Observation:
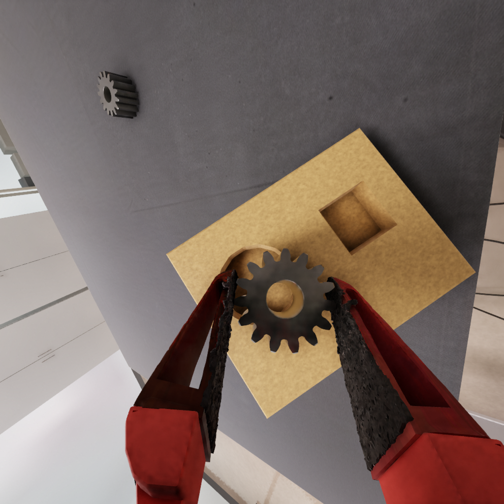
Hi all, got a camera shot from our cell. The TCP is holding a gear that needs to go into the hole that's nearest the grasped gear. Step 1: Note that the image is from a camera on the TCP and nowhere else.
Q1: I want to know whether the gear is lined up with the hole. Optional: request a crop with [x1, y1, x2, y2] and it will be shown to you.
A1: [200, 200, 400, 400]
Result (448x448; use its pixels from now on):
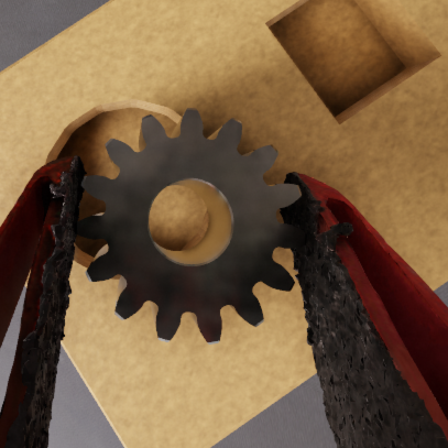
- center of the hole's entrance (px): (130, 188)
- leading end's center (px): (176, 217)
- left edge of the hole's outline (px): (41, 188)
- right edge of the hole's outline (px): (220, 188)
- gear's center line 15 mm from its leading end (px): (183, 219)
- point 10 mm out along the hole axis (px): (130, 190)
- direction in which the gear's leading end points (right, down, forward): [0.02, 0.19, 0.98]
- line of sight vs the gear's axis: 6°
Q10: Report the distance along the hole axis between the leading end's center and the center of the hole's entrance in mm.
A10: Unclear from nearly end-on: probably 2 to 15 mm. A side view would help.
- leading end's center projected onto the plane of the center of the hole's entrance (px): (174, 215)
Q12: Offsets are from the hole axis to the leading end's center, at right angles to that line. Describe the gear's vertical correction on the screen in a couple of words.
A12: Move it up
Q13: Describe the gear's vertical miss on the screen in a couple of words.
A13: Too far down
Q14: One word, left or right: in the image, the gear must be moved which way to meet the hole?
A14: left
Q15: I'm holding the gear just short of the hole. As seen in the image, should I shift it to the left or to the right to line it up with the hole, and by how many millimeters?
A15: To the left, 10.8 mm
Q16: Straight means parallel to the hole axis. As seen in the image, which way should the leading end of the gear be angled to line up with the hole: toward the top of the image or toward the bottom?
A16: top
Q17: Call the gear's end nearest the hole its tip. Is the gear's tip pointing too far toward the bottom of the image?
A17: Yes
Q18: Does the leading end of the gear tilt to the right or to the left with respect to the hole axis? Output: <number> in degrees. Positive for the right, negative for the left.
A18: -1
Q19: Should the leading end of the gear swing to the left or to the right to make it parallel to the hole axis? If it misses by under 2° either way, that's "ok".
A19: ok
